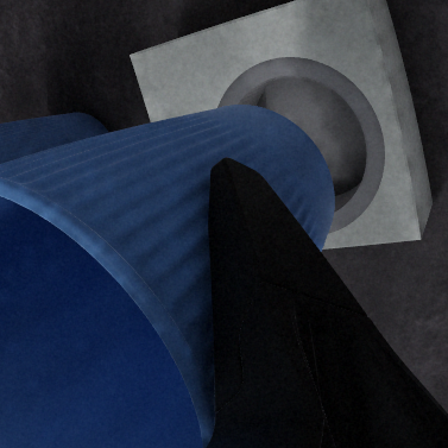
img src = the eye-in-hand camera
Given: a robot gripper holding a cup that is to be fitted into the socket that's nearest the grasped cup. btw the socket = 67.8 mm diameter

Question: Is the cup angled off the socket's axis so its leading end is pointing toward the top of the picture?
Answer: yes
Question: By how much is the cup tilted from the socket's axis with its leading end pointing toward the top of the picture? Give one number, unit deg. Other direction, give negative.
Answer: 2
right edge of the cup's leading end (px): x=334, y=212
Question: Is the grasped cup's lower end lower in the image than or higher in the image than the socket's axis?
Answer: higher
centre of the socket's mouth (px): x=294, y=150
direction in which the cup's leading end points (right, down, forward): [0.60, -0.33, 0.72]
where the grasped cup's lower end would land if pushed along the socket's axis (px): x=317, y=134
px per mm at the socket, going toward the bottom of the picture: 2.1
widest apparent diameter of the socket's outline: 149 px
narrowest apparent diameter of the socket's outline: 133 px
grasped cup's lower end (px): x=251, y=190
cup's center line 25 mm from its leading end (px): x=217, y=219
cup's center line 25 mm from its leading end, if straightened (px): x=217, y=217
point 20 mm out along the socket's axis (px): x=279, y=162
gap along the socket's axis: 77.1 mm
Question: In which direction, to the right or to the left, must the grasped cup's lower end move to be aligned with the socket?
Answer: left
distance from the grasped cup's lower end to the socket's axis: 13.7 mm
